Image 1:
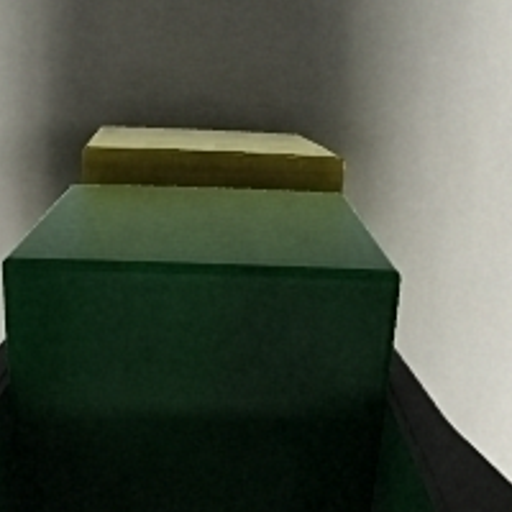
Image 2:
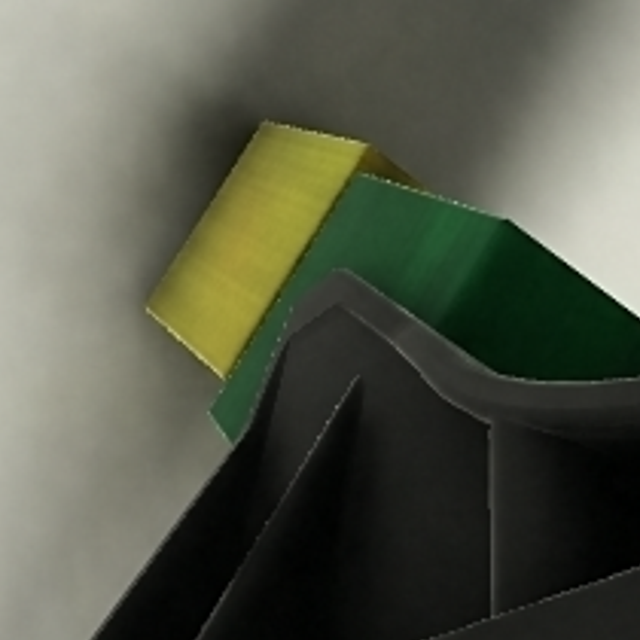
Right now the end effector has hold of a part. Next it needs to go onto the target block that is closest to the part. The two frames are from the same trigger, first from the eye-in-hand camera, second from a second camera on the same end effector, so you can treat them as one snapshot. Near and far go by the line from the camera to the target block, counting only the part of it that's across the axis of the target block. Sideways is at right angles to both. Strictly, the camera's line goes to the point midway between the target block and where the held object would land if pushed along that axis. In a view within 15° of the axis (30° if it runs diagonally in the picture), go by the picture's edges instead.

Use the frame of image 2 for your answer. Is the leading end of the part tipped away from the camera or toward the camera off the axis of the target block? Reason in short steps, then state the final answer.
If it were straight, the part would be seen about 35° from end-on
It's seen about 31° from end-on
Its rear end leans 35 - 31 = 4° toward the camera, so its leading end points away from the camera
Answer: Away

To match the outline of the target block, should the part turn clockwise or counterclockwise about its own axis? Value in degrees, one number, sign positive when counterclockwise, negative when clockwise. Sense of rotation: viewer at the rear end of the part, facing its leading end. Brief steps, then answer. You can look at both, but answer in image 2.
Across its leading end, its midline runs from (317, 465) to (455, 239)
Matched to the target block, that would run from (315, 464) to (457, 240)
So it's rolled about 1° counterclockwise
Answer: -1

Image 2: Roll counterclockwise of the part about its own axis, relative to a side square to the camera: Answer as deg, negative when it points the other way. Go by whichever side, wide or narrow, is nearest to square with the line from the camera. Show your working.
Across its leading end, its midline runs from (317, 465) to (455, 239)
Square to the camera, that would run from (310, 461) to (462, 244)
So it's rolled about 4° counterclockwise
Answer: 4

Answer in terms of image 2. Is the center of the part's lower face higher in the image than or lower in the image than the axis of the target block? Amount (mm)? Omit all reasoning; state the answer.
5.8 mm lower
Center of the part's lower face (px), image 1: (203, 316)
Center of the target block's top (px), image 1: (209, 279)
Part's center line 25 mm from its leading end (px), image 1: (200, 370)
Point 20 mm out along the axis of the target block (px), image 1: (216, 310)
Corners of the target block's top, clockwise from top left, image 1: (80, 145), (347, 157), (324, 401), (79, 396)
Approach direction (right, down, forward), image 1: [-0.07, -0.30, 0.95]
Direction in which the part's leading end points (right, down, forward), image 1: [0.01, -0.34, 0.94]
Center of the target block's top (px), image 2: (393, 320)
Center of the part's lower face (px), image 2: (387, 351)
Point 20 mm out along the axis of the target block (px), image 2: (450, 350)
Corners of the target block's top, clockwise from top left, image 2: (368, 140), (535, 271), (414, 477), (220, 379)
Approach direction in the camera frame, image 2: [-0.55, -0.22, 0.81]
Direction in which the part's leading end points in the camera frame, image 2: [-0.47, -0.22, 0.85]
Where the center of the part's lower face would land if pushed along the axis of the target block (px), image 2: (373, 343)
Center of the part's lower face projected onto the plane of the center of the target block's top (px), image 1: (201, 308)

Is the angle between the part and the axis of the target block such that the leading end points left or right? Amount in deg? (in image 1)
5° right

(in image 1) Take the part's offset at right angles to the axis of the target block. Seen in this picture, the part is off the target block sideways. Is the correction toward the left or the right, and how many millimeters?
Toward the right, 2.5 mm

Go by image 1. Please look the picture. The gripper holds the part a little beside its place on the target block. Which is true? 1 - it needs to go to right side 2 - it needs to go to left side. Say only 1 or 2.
1
